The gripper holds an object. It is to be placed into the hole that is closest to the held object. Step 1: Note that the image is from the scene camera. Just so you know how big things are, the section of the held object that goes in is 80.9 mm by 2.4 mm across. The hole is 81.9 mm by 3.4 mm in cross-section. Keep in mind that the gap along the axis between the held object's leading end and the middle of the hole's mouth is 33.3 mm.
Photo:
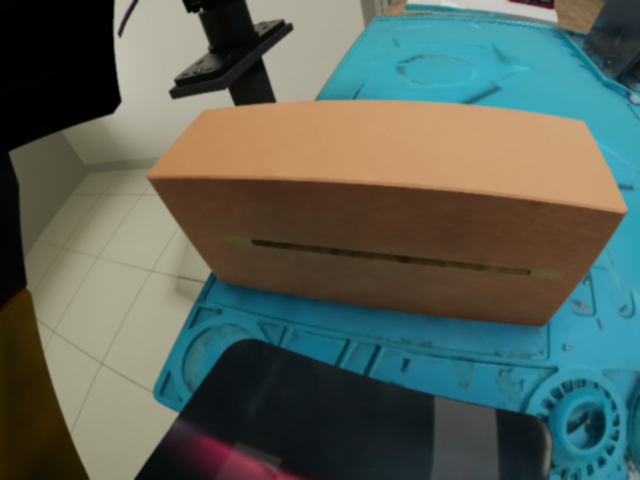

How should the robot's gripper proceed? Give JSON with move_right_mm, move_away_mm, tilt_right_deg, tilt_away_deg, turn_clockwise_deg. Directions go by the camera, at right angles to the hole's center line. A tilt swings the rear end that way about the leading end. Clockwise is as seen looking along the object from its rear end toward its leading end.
{"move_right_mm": -7.0, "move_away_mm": -0.3, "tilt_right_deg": 7, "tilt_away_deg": 12, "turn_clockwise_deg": -1}
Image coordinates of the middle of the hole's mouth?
(384, 257)
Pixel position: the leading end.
(388, 382)
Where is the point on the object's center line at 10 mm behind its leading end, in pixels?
(374, 421)
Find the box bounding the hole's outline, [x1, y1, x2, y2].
[251, 240, 529, 274]
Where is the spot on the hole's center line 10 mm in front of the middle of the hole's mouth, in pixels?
(378, 288)
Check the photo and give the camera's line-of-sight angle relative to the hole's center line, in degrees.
55
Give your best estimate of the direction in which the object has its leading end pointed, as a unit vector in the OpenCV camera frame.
[0.40, -0.61, 0.69]
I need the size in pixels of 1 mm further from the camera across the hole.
2.1
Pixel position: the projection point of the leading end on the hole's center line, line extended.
(358, 376)
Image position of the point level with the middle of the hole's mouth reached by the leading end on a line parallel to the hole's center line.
(410, 262)
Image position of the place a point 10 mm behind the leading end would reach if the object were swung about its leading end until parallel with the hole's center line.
(379, 425)
